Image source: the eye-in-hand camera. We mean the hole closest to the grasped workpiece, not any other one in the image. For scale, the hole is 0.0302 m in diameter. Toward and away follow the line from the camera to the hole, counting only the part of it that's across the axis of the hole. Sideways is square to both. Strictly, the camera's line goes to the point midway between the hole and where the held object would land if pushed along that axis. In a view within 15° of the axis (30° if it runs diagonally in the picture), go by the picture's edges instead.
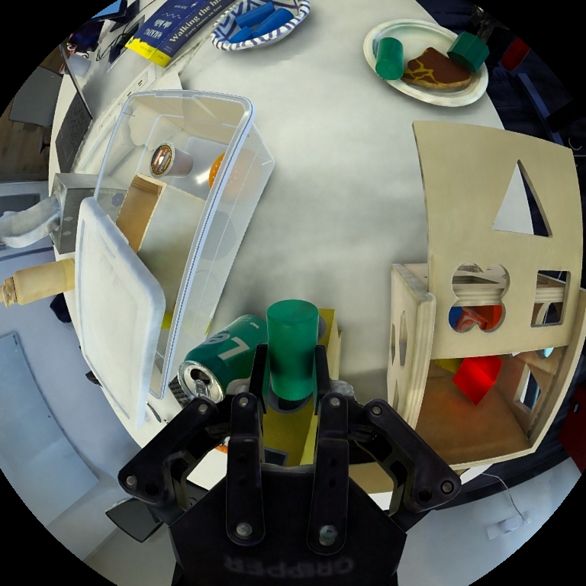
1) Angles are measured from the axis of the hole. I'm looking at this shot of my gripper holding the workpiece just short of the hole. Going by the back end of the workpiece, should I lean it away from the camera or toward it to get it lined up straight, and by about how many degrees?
Toward the camera, 14°
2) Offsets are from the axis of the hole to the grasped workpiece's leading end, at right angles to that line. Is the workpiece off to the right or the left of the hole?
It's off to the right.
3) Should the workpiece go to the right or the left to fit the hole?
It should go to the left.
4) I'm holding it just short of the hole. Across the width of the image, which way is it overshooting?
To the right.
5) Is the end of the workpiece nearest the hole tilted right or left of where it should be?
left
